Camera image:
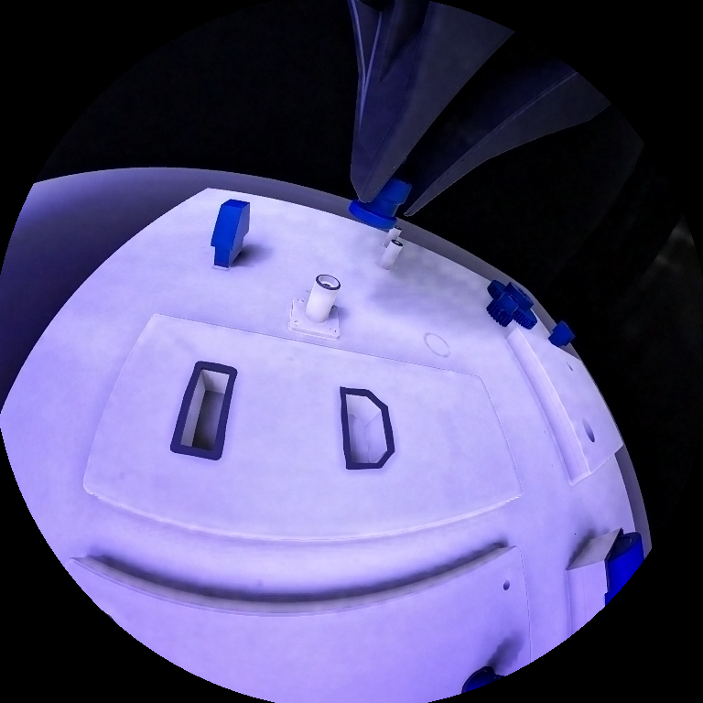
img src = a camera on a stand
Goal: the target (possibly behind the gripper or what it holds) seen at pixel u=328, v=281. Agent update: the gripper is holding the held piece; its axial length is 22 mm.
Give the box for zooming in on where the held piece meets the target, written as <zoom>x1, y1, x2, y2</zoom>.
<zoom>260, 170, 420, 330</zoom>
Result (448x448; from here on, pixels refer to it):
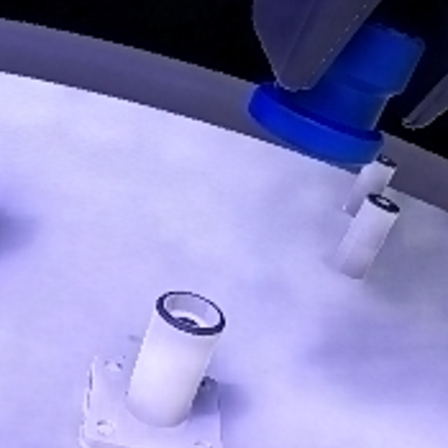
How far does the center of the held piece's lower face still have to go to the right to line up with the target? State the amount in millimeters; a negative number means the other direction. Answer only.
-4.4
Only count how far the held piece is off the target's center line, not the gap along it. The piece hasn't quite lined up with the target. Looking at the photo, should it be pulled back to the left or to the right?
It should be pulled back to the left.
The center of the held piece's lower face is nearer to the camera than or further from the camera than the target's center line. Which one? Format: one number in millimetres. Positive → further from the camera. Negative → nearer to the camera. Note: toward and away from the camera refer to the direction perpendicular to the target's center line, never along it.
5.1
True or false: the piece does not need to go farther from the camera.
True
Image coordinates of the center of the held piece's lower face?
(310, 135)
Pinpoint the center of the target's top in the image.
(192, 309)
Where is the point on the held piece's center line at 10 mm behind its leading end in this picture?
(348, 54)
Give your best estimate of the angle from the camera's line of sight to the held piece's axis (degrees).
75.7 degrees
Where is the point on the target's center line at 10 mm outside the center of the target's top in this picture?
(221, 236)
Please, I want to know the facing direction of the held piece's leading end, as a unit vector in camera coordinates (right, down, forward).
[-0.36, 0.62, 0.69]
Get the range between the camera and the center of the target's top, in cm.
8.1 cm
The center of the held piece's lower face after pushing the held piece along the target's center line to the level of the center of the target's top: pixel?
(234, 304)
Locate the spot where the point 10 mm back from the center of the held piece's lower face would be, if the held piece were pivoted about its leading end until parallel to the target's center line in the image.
(348, 54)
